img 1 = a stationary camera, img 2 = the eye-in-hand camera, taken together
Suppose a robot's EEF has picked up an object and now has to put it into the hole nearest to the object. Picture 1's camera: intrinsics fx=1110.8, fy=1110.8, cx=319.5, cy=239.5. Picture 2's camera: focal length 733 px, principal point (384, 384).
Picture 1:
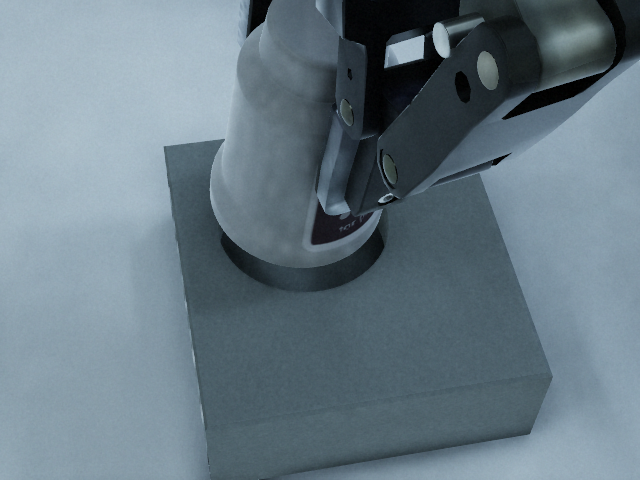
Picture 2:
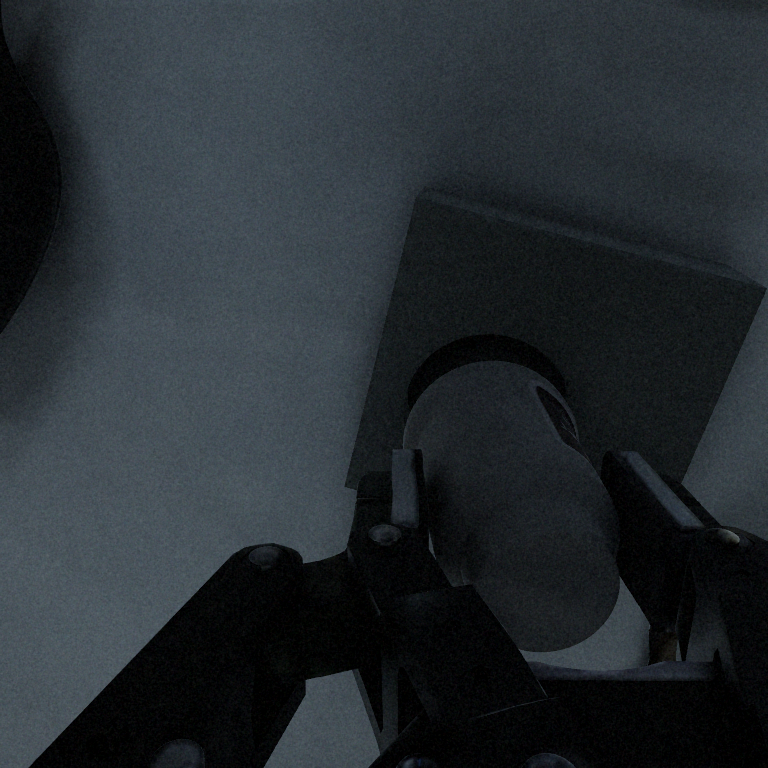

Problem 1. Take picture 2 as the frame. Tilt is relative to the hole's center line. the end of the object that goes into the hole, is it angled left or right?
left
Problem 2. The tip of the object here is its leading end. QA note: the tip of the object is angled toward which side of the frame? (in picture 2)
Left
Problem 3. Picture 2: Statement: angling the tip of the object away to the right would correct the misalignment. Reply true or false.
true
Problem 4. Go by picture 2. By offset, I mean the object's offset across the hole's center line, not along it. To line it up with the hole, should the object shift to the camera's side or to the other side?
the camera's side
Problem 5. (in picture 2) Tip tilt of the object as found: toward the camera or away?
As found, the tip is tilted 2° away from the camera.
